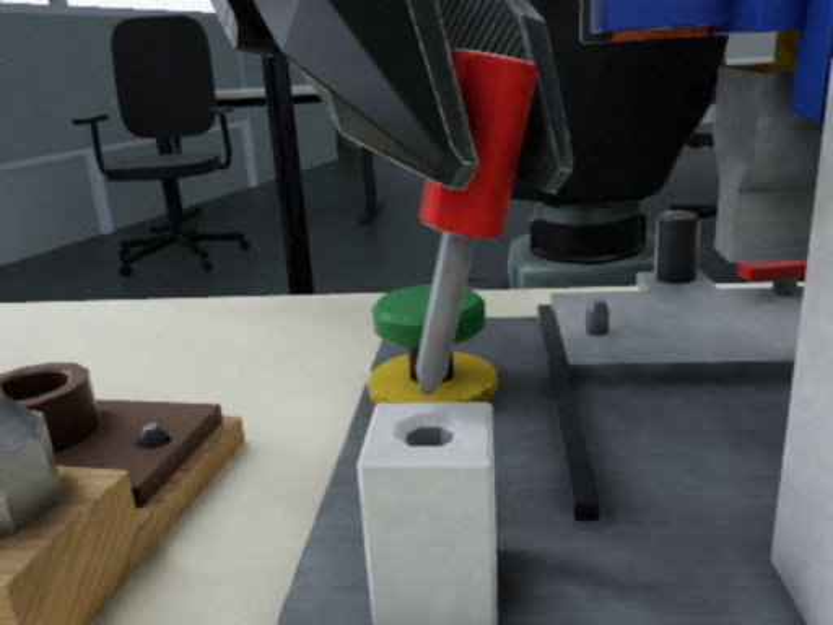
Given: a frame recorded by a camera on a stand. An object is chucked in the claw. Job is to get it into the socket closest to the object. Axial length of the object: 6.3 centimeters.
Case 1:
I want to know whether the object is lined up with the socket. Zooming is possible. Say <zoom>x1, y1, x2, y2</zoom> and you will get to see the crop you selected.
<zoom>350, 220, 640, 510</zoom>
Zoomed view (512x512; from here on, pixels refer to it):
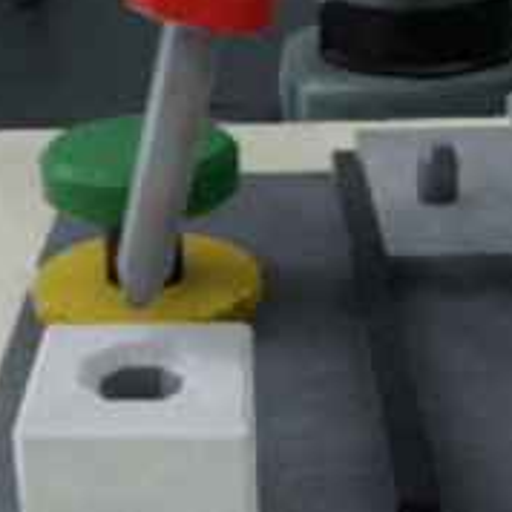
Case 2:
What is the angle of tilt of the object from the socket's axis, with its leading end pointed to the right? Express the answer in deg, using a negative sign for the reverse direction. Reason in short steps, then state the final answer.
Leading end at (135, 307)
30 mm back along its center line: (189, 44)
If it were straight, that would be at (120, 42)
The difference has a component of 69.9 px to the right
At about 9.71 px/mm, that's 69.9 / 9.71 = 7.2 mm
Its tail end leans asin(7.2 / 30) = 14° that way, so its leading end points to the left
=> -14
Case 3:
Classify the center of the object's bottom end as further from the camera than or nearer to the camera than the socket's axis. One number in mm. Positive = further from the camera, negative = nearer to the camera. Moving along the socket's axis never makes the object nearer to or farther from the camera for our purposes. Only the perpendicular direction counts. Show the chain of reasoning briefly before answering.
Leading end at (135, 307), socket at (139, 370)
Gap along the axis ≈ 4.6 mm
Pushed straight in, it lands at (138, 344)
Its miss has a component of 26.0 px further from the camera
Scale that way ≈ 4.33 px/mm
Offset = 26.0 / 4.33 = 6.0 mm
=> 6.0
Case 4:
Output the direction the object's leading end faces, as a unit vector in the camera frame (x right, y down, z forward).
[-0.18, 0.94, 0.29]
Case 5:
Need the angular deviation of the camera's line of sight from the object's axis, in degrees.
67
